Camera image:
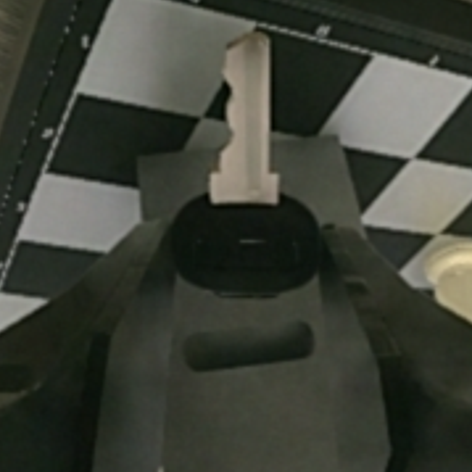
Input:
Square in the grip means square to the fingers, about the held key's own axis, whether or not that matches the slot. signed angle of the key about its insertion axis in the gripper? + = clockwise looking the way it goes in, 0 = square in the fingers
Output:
+2°

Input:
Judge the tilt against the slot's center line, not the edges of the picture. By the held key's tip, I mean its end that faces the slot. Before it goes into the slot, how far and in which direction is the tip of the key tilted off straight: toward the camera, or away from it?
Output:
2° toward the camera

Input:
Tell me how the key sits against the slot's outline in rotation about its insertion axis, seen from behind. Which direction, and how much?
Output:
Clockwise, 10 degrees

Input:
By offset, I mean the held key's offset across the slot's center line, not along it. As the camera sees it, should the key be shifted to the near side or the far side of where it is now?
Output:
the far side

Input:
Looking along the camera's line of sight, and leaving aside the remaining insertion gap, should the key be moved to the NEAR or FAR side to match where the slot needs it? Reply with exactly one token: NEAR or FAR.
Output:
FAR

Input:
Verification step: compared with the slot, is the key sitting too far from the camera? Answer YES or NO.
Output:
NO
